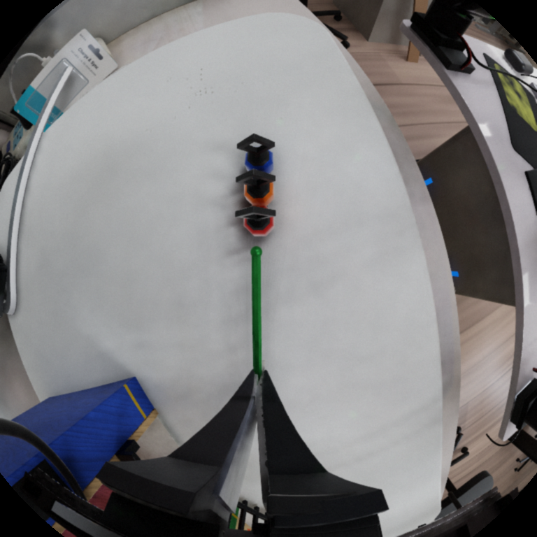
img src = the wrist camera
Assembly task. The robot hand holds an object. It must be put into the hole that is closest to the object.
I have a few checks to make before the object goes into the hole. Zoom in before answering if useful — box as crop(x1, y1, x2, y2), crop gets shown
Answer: crop(190, 100, 390, 300)
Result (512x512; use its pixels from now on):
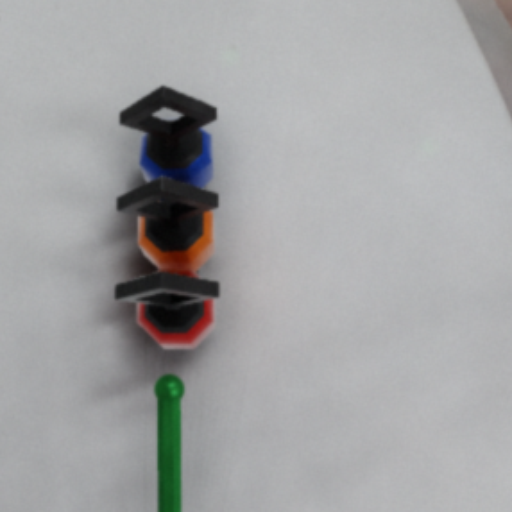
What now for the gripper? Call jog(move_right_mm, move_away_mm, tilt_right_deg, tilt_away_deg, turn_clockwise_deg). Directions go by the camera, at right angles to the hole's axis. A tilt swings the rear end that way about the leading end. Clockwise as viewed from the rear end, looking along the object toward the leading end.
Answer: jog(-0.4, 3.1, 0, 3, 0)
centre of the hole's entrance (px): (167, 208)
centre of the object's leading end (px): (169, 373)
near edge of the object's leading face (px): (169, 372)
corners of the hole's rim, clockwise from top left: (135, 210), (163, 198), (199, 207), (170, 218)
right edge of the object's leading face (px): (183, 373)
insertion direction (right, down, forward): [-0.01, -1.00, -0.03]
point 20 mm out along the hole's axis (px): (166, 313)
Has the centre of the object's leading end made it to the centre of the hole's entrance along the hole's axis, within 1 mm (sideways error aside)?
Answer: no
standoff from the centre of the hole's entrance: 31 mm
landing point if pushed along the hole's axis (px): (169, 203)
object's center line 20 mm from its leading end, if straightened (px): (170, 488)
